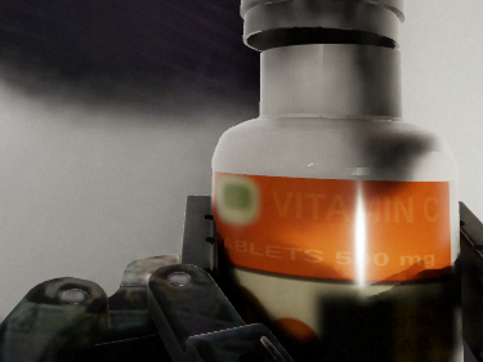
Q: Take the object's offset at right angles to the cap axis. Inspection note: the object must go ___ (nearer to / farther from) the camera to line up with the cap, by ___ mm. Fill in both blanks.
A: Farther from, 3 mm
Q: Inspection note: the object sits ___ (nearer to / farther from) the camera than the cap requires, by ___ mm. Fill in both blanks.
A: Nearer to, 3 mm
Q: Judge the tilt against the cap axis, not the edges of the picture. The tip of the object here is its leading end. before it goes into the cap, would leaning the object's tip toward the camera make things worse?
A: yes
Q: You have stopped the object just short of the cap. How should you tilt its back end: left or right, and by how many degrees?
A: Left, 3°
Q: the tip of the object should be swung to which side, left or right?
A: right
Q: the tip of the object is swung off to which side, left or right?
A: left
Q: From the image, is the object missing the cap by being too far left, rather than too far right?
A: No
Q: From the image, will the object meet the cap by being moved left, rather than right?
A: Yes
